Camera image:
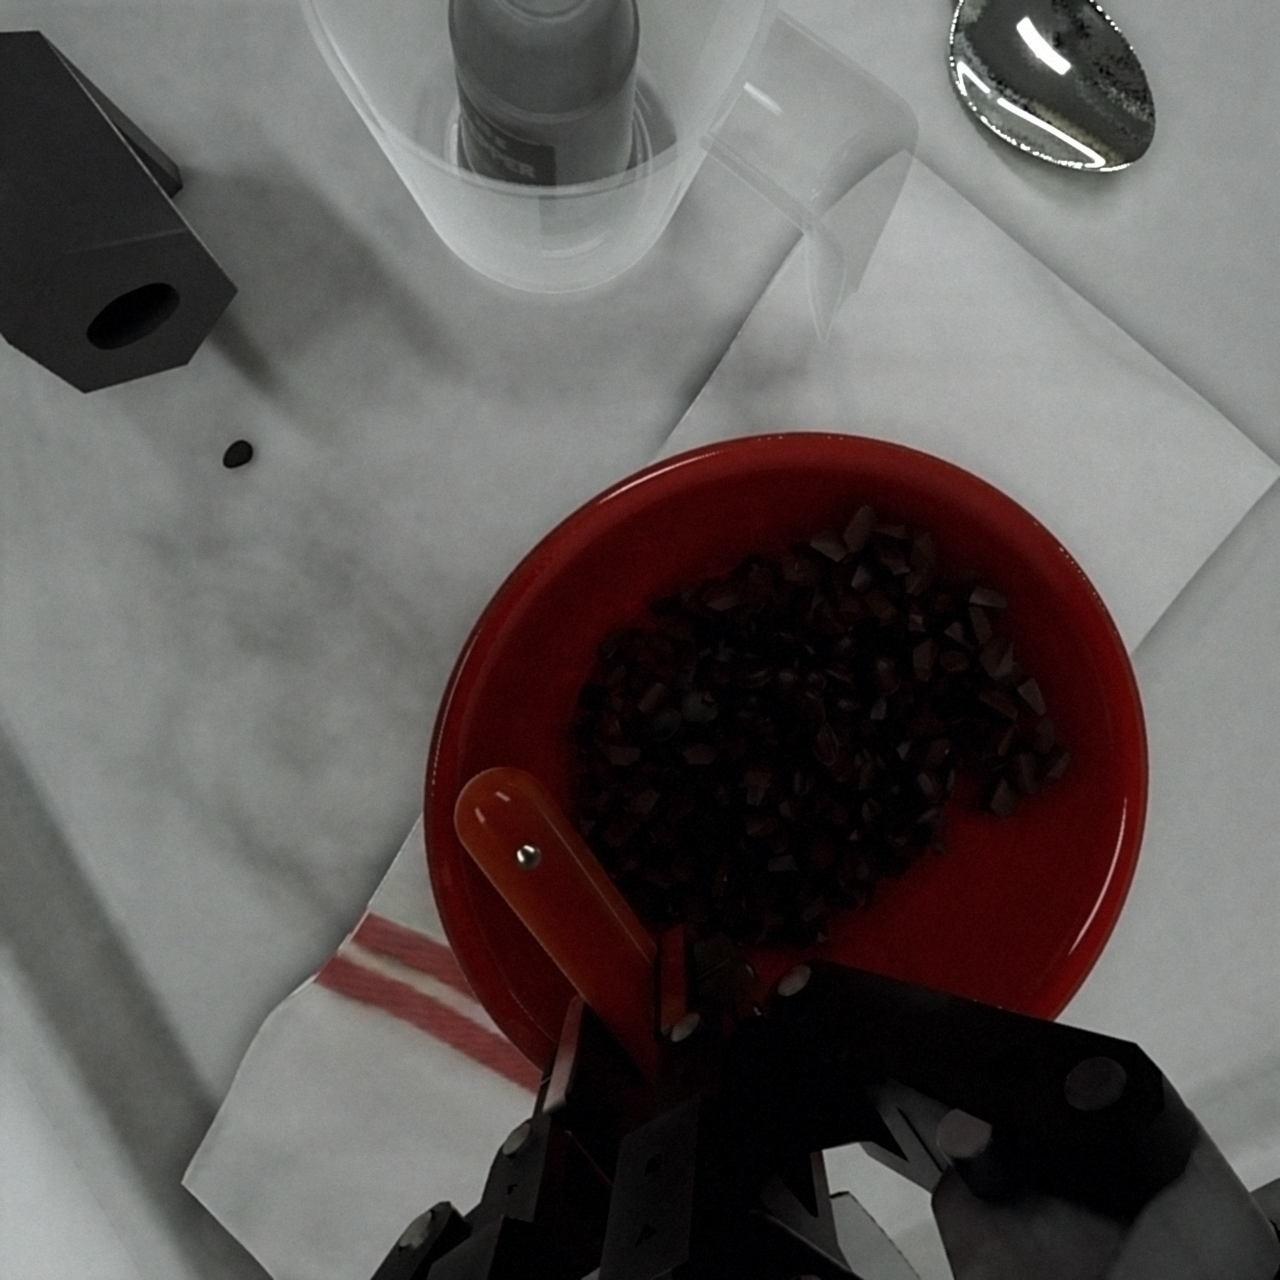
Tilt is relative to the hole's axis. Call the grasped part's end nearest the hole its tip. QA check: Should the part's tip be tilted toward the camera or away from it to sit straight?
The tip should be tilted 9° away from the camera.
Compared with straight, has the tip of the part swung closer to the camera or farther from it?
closer
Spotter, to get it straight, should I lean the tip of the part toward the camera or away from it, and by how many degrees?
Away from the camera, 9°
